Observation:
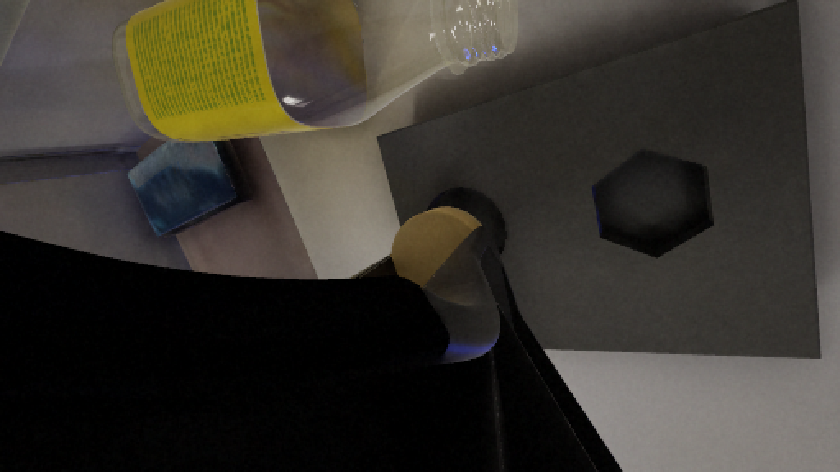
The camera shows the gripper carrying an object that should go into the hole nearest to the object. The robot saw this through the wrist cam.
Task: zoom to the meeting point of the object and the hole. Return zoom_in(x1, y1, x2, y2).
zoom_in(350, 140, 550, 340)
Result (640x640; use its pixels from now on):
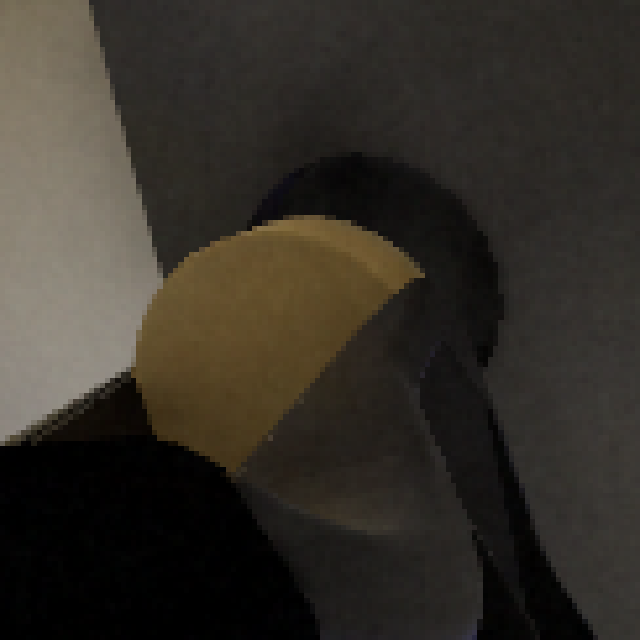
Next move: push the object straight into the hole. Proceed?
No. Tilt the object's back end 7 deg left and 7 deg down in the image, pivoting on its leading end. Move the object 0.6 mm right and 4.3 mm up in the image. Then guide it straight in.
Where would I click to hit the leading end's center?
(313, 359)
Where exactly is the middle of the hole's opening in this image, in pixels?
(362, 294)
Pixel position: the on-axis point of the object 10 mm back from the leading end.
(285, 380)
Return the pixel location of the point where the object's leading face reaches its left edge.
(182, 340)
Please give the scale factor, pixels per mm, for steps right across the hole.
8.0
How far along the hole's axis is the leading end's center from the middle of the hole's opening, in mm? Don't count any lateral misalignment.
12.3 mm
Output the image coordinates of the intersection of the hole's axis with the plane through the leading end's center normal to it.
(320, 324)
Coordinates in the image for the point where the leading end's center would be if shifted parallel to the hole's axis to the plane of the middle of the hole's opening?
(356, 327)
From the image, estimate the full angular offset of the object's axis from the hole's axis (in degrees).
10 deg
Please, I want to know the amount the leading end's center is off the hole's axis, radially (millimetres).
4.3 mm
